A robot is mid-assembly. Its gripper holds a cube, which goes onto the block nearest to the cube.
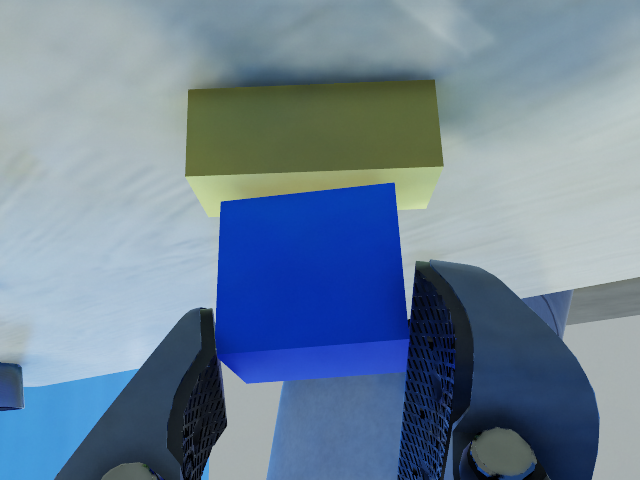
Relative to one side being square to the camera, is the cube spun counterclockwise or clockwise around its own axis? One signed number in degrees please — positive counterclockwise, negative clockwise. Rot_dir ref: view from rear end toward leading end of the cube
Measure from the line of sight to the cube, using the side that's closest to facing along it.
9
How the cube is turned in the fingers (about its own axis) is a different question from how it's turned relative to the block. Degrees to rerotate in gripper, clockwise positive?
+9°
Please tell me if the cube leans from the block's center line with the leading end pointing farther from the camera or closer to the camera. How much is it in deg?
Farther, 7°
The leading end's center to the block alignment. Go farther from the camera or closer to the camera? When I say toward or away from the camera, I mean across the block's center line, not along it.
Closer
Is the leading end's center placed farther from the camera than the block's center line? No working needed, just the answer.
Yes
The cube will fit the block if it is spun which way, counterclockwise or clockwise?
clockwise
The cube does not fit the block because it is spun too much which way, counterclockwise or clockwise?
counterclockwise
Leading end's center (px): (314, 219)
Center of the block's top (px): (315, 194)
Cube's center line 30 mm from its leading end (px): (318, 353)
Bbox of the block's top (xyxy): [184, 166, 444, 217]
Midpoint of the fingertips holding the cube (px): (313, 315)
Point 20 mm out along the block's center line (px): (318, 282)
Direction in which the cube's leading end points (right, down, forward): [-0.03, -0.91, 0.42]
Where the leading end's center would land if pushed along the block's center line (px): (313, 198)
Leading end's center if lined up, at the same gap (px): (316, 215)
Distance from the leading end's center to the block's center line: 2.6 mm
